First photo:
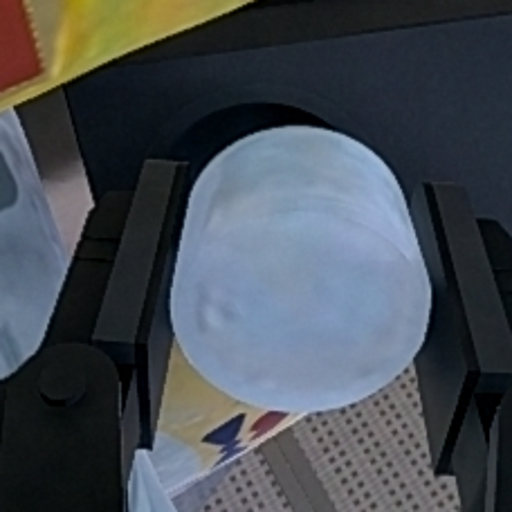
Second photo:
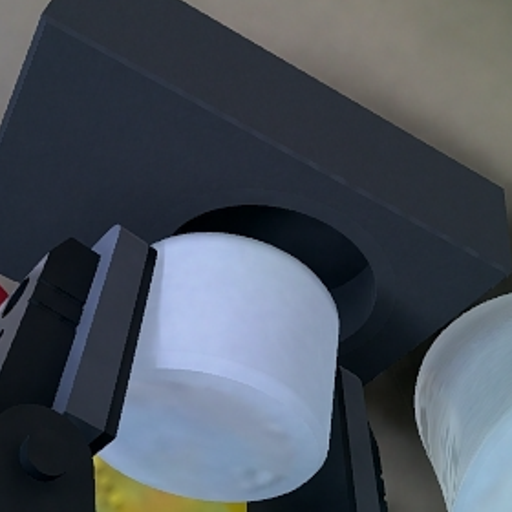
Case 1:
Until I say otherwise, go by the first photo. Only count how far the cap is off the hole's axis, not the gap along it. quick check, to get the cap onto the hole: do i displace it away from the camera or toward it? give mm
away from the camera, 0.7 mm

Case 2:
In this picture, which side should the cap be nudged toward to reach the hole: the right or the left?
It should be nudged toward the left.
